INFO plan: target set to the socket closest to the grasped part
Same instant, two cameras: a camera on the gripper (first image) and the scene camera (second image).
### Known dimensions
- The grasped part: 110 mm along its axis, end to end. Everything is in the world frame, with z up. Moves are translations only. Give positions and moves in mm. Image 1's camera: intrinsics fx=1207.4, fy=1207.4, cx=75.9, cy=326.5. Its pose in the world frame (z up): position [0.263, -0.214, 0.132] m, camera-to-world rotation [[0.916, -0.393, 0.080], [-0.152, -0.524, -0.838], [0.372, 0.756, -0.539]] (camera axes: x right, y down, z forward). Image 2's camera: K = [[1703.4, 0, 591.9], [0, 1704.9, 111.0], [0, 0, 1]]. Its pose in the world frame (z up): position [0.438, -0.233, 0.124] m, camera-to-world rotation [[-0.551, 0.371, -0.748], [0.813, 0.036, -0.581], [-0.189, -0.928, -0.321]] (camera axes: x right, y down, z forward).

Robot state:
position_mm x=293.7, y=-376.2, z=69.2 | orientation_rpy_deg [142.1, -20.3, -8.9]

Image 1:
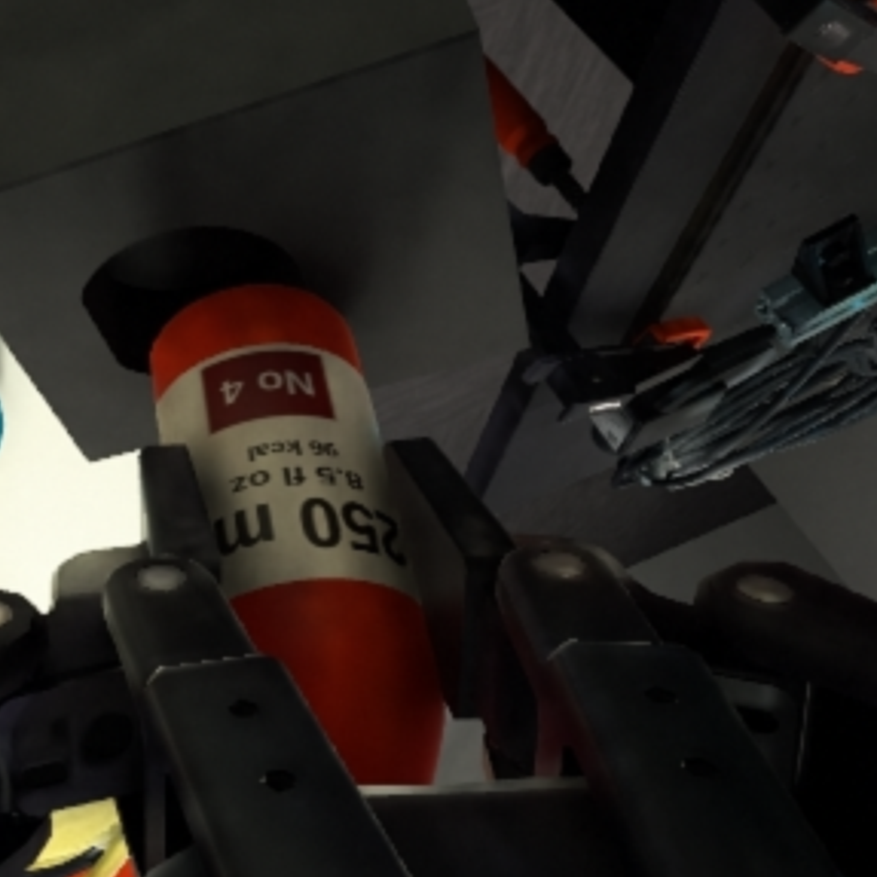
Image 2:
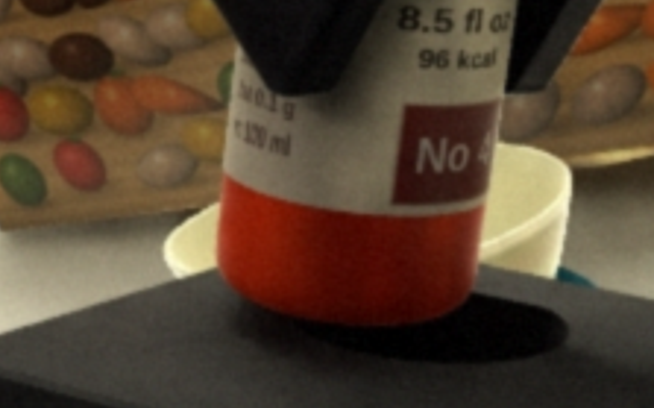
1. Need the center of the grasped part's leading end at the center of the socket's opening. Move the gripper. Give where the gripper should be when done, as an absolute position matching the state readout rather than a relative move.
x=287.4, y=-368.7, z=62.8
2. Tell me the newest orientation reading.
[142.1, -20.3, -8.9]
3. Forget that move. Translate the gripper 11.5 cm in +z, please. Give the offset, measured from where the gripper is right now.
x=0.0, y=0.0, z=115.0
